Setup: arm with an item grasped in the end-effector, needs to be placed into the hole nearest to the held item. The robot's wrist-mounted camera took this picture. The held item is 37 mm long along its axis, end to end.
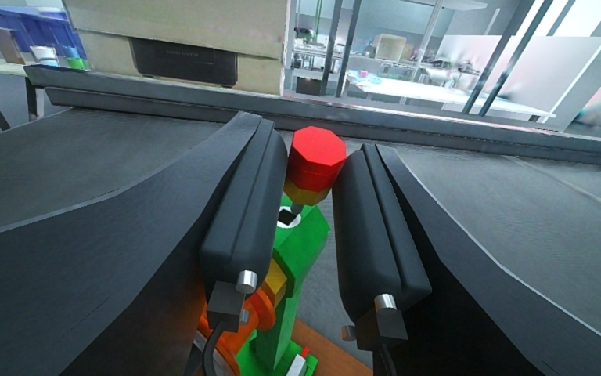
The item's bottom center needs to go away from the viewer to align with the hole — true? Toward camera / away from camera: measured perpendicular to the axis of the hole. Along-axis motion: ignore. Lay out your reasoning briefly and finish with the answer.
Bottom at (295, 211), hole at (285, 216)
Gap along the axis ≈ 1.6 mm
Pushed straight in, it lands at (294, 214)
Its miss has a component of 3.5 px away from the viewer
Scale that way ≈ 1.61 px/mm
Offset = 3.5 / 1.61 = 2.2 mm
So: no
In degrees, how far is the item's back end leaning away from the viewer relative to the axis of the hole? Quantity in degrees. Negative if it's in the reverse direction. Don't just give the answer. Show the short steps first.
If it were straight, the item would be seen about 49° from end-on
It's seen about 34° from end-on
Its back end leans 49 - 34 = 15° toward the viewer, so its bottom points away from the viewer
So: -15
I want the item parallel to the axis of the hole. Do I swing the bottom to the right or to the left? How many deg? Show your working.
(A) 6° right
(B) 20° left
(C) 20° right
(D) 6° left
Bottom at (295, 211)
30 mm back along its center line: (313, 161)
If it were straight, that would be at (305, 145)
The difference has a component of 9.4 px to the right
At about 3.05 px/mm, that's 9.4 / 3.05 = 3.1 mm
Its back end leans asin(3.1 / 30) = 6° that way, so its bottom points to the left
So: A
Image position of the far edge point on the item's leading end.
(296, 207)
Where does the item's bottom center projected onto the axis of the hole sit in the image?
(285, 213)
